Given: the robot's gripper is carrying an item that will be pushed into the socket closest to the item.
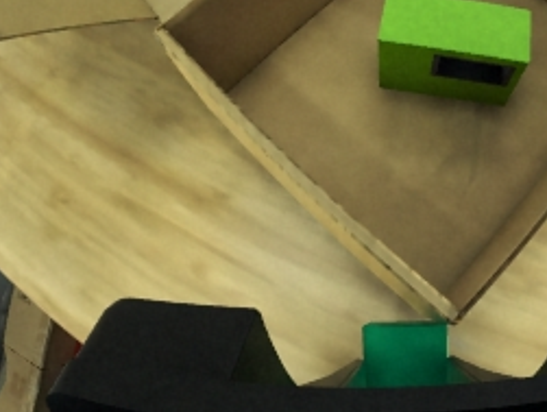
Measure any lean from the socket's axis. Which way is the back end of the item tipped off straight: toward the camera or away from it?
The back end is tipped away from the camera.
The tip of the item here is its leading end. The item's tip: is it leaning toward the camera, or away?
toward
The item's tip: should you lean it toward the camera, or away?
away
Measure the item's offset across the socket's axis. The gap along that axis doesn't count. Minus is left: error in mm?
-13.3 mm
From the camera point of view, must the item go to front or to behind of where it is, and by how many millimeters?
To behind, 7.7 mm
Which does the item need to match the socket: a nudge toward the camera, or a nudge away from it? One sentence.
It needs a nudge away from the camera.
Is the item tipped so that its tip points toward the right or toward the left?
Its tip points toward the left.
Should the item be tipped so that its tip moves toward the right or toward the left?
Its tip should move toward the right.
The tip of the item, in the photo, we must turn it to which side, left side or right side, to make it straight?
right
